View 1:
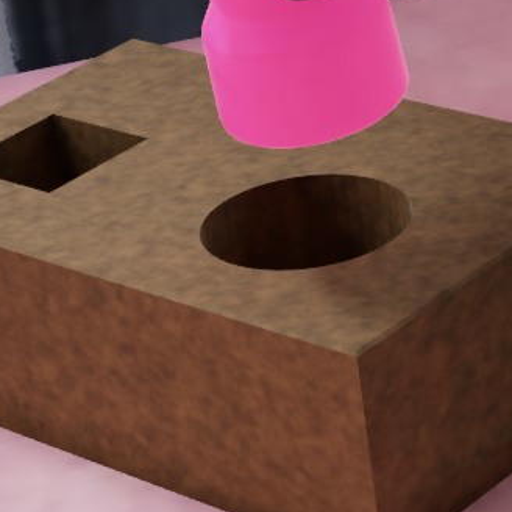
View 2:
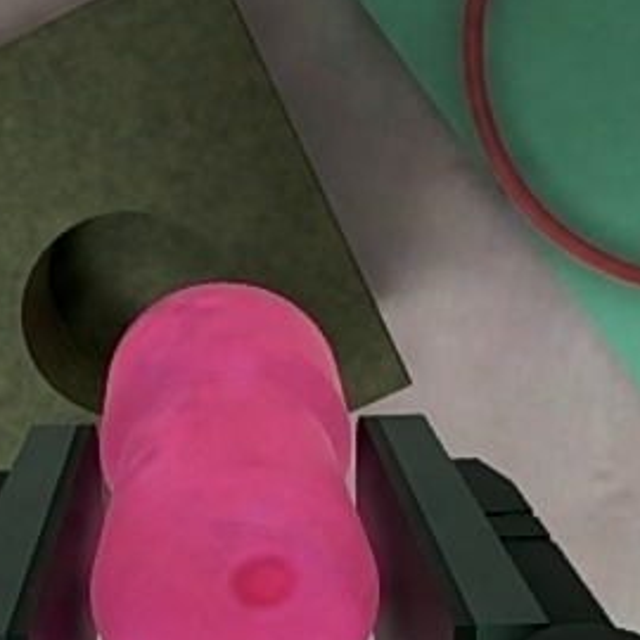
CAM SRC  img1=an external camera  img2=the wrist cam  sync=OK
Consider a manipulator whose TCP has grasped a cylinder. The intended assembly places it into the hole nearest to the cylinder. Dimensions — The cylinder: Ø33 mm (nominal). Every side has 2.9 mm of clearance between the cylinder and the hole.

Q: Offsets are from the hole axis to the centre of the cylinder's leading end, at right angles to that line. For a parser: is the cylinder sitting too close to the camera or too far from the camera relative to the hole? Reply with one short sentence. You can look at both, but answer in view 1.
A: It is too close to the camera.
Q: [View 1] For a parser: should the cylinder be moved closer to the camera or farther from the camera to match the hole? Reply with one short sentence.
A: It should be moved farther from the camera.
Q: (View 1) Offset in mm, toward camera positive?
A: 14.9 mm
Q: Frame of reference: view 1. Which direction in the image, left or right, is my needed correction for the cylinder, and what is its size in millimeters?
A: Left, 4.5 mm
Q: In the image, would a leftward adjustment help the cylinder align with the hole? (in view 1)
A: Yes
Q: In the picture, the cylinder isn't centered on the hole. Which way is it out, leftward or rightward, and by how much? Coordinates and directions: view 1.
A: Rightward, 4.5 mm
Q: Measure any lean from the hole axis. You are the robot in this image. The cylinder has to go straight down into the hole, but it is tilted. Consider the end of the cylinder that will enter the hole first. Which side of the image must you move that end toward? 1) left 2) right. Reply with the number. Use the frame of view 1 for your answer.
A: 1
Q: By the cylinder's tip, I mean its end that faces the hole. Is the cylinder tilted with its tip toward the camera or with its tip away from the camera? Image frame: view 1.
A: It's tilted 2° with its tip away from the camera.
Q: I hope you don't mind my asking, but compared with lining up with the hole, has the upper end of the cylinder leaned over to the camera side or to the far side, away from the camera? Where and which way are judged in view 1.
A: Camera side
